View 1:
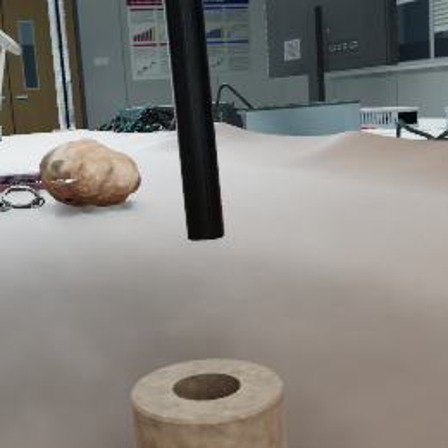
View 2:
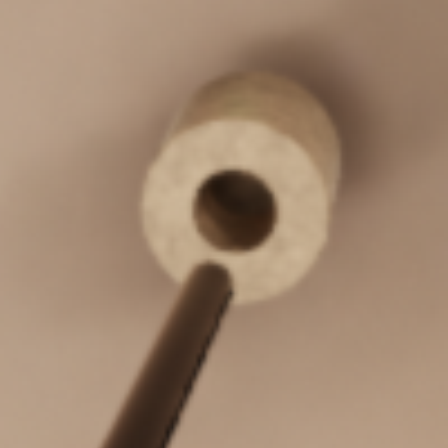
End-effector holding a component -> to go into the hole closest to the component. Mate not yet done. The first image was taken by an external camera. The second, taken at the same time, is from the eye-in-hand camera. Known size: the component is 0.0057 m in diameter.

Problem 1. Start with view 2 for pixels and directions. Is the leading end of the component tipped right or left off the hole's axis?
Right
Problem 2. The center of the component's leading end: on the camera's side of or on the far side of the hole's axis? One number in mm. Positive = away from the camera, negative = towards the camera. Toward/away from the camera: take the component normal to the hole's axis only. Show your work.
View 2: leading end at (210, 285), hole at (234, 211)
View 1: leading end at (206, 236), hole at (206, 386)
Let g be the gap along the axis, d the offset away from view 2's camera, and s the offset to the right in view 2
s ≈ 0.1 mm
In view 2 it looks 9.0 mm out along the axis: 0.3 g + 0.95 d = 9.0
In view 1 it looks 22.4 mm out along the axis: 0.92 g - 0.18 d + 0.34 s = 22.4
Solving: g = 24.6 mm, d = 1.7 mm
Final answer: +1.7
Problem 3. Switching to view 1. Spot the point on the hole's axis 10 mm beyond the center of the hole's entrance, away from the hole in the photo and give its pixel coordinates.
(202, 326)
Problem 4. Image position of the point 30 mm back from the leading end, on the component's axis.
(186, 38)
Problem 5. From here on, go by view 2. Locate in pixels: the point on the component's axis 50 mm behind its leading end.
(137, 440)
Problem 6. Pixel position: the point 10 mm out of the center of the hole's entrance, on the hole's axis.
(226, 234)
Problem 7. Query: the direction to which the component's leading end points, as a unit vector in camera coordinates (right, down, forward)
[0.15, -0.04, 0.99]
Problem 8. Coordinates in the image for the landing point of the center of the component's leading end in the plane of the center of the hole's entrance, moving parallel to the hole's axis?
(231, 224)
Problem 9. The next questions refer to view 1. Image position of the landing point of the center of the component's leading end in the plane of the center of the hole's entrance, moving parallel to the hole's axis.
(216, 387)
